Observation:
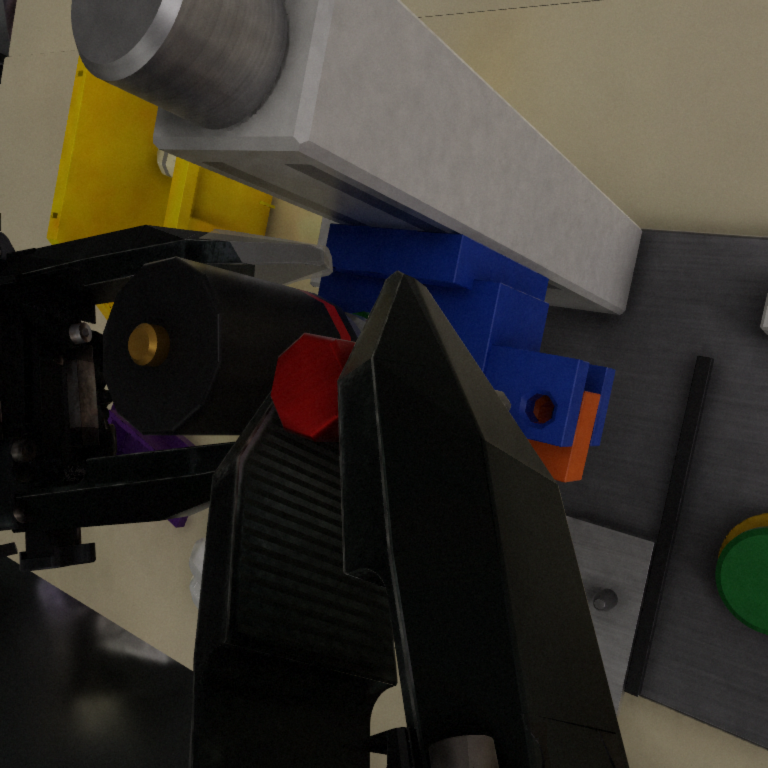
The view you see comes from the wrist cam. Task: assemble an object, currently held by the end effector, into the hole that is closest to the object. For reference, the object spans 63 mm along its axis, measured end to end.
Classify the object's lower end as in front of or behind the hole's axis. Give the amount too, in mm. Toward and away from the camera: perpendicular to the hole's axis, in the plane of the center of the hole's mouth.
in front, 4.3 mm
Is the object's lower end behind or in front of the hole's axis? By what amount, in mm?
in front, 4.3 mm
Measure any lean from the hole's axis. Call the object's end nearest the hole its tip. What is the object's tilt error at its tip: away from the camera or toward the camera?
The tip is off by 3.1° toward the camera.
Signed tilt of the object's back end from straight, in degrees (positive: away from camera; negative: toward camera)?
+3.1°
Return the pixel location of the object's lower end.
(506, 405)
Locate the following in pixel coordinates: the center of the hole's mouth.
(537, 408)
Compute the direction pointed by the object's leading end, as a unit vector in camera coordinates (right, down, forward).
[0.60, 0.07, 0.80]
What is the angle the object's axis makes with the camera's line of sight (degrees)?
27.2 degrees
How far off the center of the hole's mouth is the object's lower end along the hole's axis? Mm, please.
29.1 mm
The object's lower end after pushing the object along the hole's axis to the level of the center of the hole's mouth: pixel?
(554, 410)
